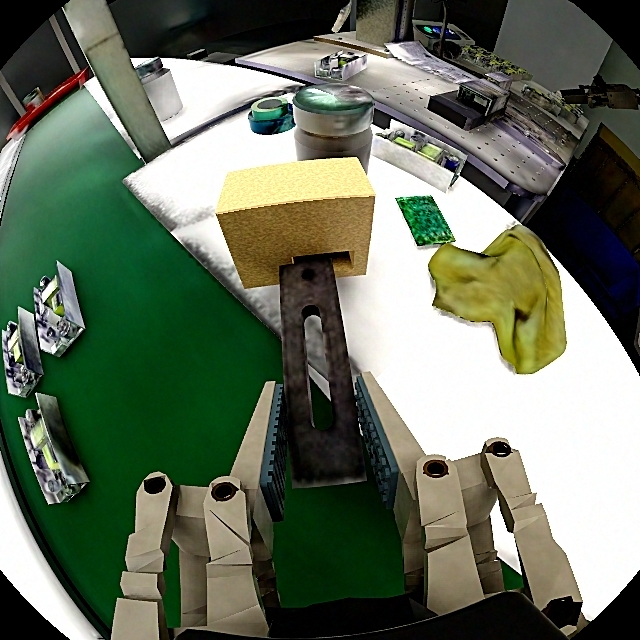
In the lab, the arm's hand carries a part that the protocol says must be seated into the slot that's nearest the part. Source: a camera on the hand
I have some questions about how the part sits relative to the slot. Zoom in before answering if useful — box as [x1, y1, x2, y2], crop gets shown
[200, 190, 430, 420]
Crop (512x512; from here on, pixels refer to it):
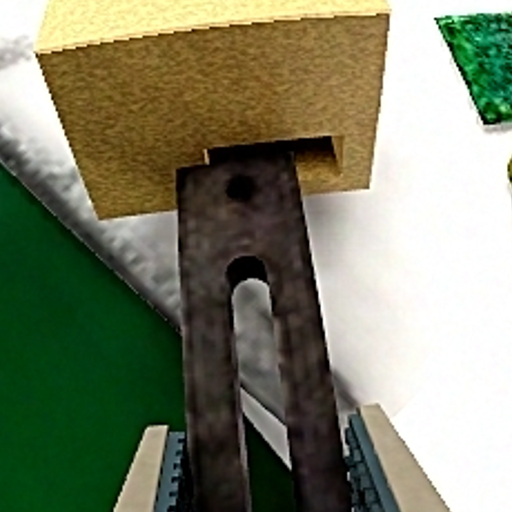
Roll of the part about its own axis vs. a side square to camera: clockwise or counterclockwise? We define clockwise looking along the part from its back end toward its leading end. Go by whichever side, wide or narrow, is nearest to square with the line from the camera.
Counterclockwise
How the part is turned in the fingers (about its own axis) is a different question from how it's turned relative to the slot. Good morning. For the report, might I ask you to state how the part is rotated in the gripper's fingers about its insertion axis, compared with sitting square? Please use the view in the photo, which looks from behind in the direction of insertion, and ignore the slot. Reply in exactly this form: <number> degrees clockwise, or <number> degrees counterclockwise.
5 degrees counterclockwise
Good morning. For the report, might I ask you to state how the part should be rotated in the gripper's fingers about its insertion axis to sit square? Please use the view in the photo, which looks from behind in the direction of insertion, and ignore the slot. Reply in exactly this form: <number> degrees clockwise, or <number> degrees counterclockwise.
5 degrees clockwise
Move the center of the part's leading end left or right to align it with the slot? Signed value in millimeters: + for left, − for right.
-10.2
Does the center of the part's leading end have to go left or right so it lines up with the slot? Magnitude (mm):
Right, 10.2 mm
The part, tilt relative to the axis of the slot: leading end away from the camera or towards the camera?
Towards
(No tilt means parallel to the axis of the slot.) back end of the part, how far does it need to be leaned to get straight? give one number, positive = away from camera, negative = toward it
-2°
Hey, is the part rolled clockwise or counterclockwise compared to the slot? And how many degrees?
Counterclockwise, 4°
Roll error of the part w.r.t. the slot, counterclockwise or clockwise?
Counterclockwise
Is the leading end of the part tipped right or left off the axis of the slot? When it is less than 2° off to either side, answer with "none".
none
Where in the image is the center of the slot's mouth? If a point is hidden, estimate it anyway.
[275, 162]
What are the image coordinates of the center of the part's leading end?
[237, 172]
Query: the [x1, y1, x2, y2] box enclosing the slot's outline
[203, 134, 344, 190]
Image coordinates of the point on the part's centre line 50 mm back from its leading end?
[255, 347]
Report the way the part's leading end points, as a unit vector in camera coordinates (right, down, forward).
[-0.10, -0.86, 0.50]
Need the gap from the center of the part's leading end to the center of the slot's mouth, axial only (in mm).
1.6 mm
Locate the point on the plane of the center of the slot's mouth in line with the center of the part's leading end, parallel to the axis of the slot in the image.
[236, 167]
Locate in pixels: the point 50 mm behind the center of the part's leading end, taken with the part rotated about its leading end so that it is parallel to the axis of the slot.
[256, 343]
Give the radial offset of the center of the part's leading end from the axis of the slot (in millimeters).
10.2 mm
